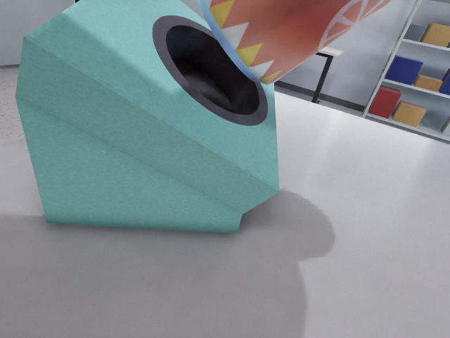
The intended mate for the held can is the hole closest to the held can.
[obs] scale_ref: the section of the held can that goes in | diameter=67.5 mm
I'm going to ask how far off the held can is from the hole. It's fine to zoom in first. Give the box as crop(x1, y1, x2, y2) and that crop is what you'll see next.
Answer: crop(120, 0, 310, 190)
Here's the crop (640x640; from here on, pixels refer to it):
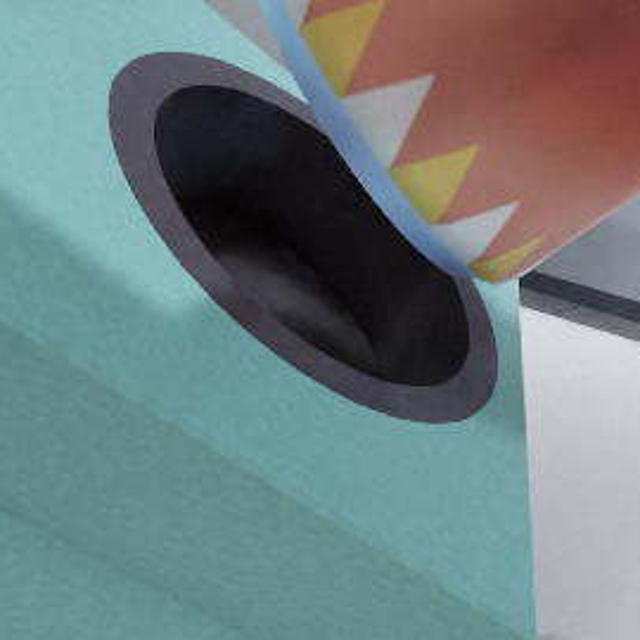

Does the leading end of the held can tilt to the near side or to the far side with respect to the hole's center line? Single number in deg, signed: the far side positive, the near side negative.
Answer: -9.5

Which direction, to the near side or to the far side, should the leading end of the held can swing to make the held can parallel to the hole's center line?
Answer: far side

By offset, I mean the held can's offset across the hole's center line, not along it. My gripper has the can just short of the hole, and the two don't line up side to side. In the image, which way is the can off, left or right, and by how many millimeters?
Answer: Left, 5 mm

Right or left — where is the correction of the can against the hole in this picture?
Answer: Right

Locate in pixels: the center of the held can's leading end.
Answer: [367, 132]

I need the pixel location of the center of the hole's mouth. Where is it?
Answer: [328, 232]

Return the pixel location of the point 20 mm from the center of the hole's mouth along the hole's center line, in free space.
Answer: [399, 144]

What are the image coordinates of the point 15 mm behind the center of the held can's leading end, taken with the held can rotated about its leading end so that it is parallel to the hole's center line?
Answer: [426, 54]

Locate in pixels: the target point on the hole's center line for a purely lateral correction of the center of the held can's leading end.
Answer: [391, 153]

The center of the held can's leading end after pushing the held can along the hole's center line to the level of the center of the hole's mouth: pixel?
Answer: [305, 213]
